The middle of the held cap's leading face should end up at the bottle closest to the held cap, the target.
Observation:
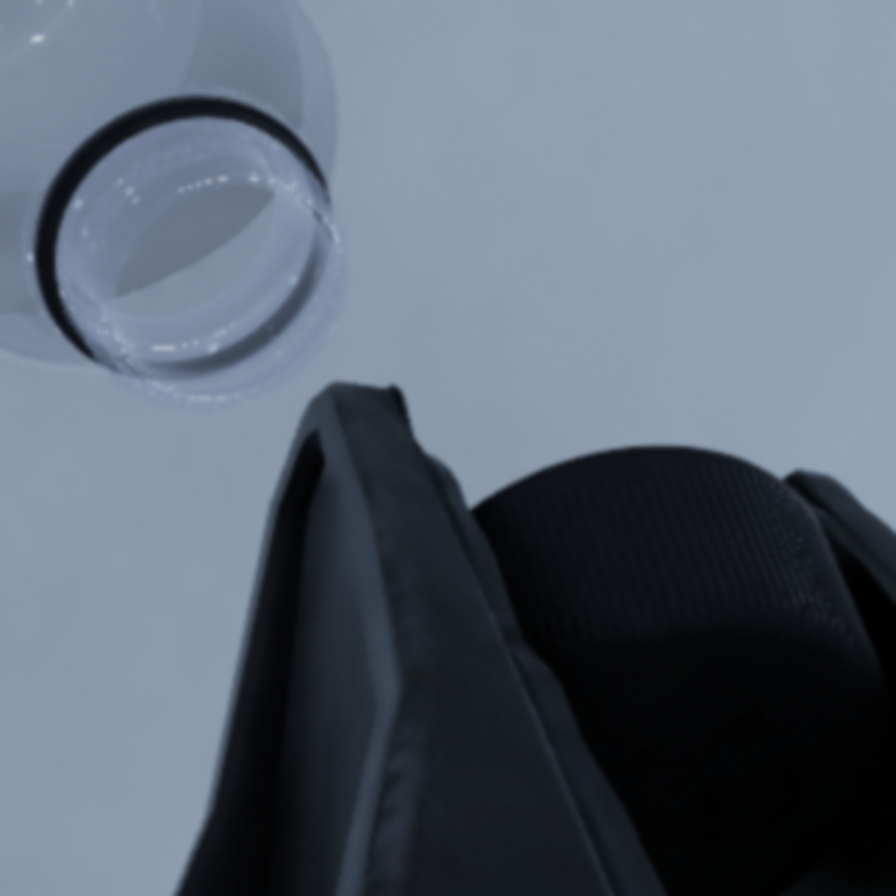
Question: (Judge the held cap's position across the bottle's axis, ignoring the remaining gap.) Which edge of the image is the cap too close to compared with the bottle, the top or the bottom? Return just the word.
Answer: top
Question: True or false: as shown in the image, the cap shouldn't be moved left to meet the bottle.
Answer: False
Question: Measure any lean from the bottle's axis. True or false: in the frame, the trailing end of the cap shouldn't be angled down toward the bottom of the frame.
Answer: True
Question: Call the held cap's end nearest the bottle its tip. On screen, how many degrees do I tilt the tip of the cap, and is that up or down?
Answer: 13°, down
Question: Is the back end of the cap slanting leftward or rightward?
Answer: It slants leftward.
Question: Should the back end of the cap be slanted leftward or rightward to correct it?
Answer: It should be slanted rightward.
